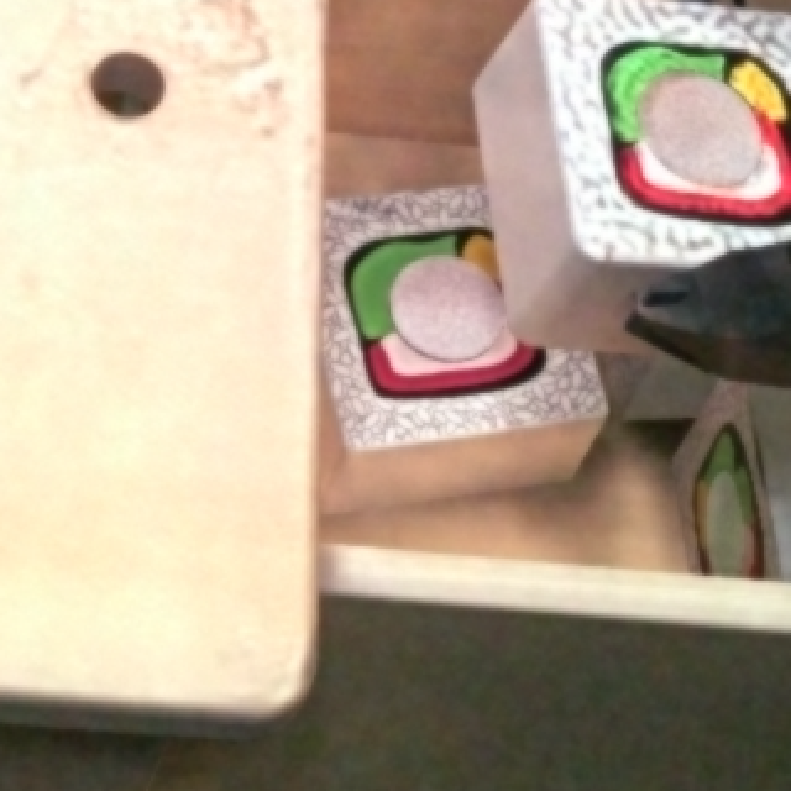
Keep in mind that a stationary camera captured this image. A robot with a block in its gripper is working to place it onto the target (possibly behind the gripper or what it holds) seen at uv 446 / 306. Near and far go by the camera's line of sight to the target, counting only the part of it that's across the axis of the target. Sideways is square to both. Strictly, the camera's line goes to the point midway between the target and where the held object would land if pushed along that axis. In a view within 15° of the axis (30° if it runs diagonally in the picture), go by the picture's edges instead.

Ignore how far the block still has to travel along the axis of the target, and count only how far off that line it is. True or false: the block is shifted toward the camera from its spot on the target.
True

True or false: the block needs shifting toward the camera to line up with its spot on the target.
False

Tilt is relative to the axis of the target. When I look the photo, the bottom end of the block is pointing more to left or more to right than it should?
left

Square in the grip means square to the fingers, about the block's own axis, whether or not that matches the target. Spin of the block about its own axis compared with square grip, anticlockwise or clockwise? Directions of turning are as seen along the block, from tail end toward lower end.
anticlockwise

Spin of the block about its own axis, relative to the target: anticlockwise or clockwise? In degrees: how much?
9° clockwise

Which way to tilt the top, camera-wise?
Toward the camera.
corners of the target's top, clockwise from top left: (282,203), (539,169), (613,411), (348,450)
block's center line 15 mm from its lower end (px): (678,160)
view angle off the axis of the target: 30°
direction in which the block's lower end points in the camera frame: [-0.29, 0.50, 0.81]
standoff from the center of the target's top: 48.3 mm
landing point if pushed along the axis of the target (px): (536,397)
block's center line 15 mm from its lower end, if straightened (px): (660,164)
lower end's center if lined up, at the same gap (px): (528,127)
